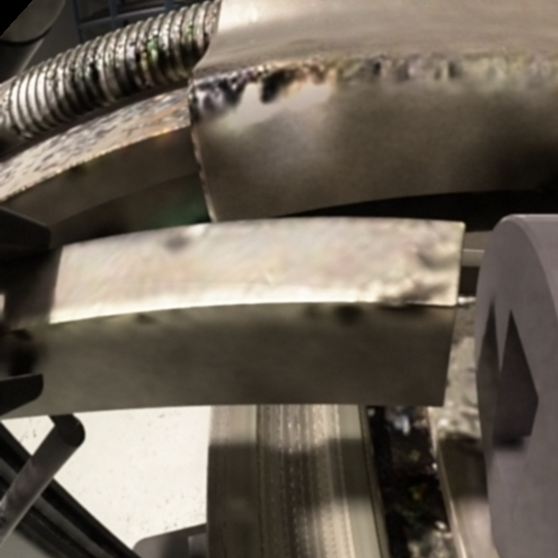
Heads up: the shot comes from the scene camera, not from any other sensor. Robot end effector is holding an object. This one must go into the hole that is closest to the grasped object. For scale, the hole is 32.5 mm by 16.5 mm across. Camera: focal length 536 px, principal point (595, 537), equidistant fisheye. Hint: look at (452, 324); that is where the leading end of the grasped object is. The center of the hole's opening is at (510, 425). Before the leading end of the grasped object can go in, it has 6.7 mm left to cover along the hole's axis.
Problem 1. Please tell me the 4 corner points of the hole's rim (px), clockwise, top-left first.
(510, 306), (539, 399), (512, 521), (491, 441)
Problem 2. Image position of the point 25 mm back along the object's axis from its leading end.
(291, 320)
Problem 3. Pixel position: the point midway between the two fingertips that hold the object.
(36, 314)
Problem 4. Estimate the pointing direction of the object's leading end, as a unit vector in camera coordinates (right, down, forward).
[0.95, 0.01, 0.31]
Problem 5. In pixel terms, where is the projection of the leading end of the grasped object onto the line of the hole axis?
(466, 431)
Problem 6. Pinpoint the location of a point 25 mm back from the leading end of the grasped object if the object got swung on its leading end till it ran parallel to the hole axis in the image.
(289, 348)
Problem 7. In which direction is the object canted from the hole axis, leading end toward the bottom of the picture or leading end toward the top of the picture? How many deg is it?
10 degrees down
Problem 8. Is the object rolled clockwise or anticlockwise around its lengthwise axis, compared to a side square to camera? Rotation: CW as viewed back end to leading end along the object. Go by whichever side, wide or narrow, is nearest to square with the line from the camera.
anticlockwise
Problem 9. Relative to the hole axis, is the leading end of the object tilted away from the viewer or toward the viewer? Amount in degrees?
4 degrees toward
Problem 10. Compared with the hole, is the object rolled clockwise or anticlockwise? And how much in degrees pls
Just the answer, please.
14 degrees clockwise
